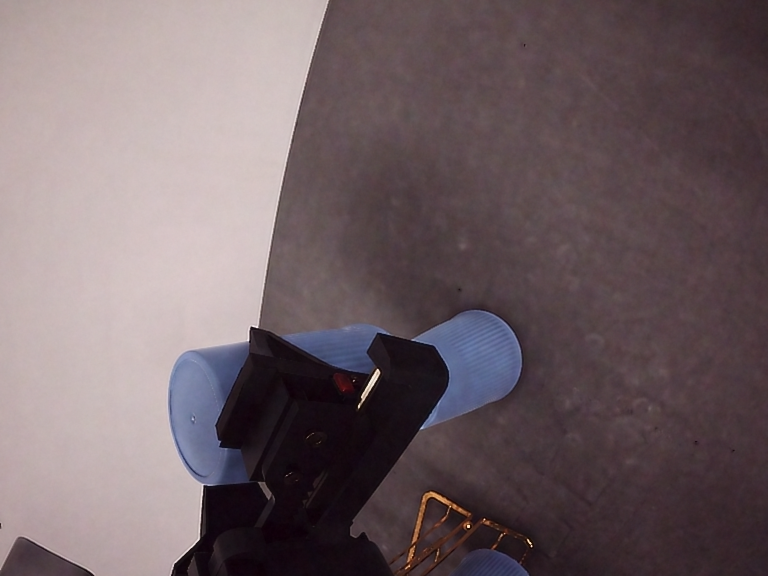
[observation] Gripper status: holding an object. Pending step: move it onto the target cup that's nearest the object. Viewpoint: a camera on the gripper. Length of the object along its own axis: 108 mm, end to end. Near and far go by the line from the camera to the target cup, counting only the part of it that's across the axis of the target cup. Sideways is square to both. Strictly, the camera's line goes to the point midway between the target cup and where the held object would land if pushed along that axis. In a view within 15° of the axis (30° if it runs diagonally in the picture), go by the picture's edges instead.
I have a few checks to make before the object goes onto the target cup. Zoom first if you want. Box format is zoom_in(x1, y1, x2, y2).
zoom_in(110, 170, 460, 520)
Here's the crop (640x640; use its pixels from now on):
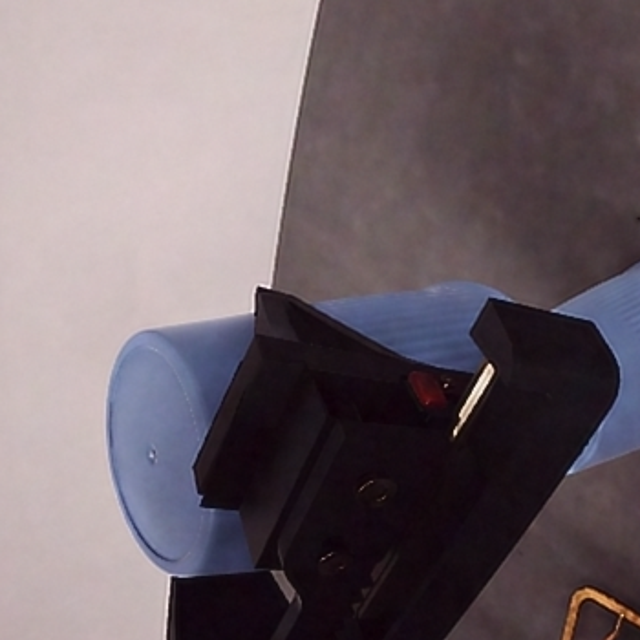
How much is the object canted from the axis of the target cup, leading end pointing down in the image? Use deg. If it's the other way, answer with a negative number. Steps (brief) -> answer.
Leading end at (459, 410)
50 mm back along its center line: (341, 430)
If it were straight, that would be at (336, 455)
The difference has a component of 21.2 px up in the image
At about 3.6 px/mm, that's 21.2 / 3.6 = 5.9 mm
Its rear end leans asin(5.9 / 50) = 7° that way, so its leading end points down in the image
So: 7
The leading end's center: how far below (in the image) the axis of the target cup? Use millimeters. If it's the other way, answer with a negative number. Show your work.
Leading end at (459, 410), target cup at (536, 405)
Gap along the axis ≈ 38.4 mm
Pushed straight on, it lands at (533, 382)
Its miss has a component of 22.4 px up in the image
Scale that way ≈ 2.73 px/mm
Offset = 22.4 / 2.73 = 8.2 mm
So: -8.2
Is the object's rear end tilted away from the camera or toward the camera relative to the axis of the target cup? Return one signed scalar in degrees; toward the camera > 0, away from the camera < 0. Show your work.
If it were straight, the object would be seen about 48° from end-on
It's seen about 41° from end-on
Its rear end leans 48 - 41 = 7° toward the camera, so its leading end points away from the camera
So: 7
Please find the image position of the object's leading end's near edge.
(562, 369)
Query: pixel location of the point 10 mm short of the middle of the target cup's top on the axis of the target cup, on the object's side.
(518, 412)
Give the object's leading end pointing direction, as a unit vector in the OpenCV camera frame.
[0.60, 0.09, 0.79]
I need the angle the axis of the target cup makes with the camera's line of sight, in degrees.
42°
